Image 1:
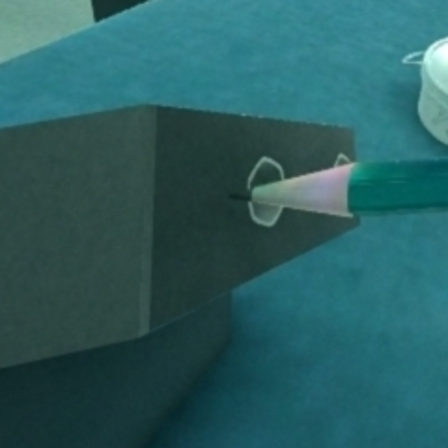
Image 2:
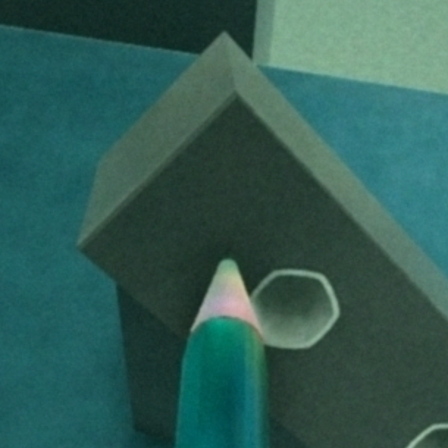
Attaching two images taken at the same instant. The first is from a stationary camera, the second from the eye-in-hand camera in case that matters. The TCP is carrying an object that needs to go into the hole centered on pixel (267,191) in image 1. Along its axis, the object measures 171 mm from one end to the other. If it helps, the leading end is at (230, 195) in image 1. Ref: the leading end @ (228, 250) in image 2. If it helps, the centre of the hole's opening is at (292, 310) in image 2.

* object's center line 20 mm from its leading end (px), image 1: (389, 187)
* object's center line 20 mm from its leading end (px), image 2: (224, 380)
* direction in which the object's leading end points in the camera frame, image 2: [0.04, -0.68, 0.74]
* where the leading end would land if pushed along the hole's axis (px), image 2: (227, 245)
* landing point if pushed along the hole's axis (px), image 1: (220, 197)

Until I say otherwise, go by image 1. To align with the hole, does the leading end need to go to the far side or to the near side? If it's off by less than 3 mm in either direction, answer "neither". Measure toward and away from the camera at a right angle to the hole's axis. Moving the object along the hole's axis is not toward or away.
far side

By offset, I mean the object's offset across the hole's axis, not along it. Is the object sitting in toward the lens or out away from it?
in

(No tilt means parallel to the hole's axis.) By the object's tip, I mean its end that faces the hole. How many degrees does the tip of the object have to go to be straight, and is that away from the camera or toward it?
4°, away from the camera

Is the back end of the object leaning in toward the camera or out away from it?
away

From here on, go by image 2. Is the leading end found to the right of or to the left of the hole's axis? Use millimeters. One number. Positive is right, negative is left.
-6

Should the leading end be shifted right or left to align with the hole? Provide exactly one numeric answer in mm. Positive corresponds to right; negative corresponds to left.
6
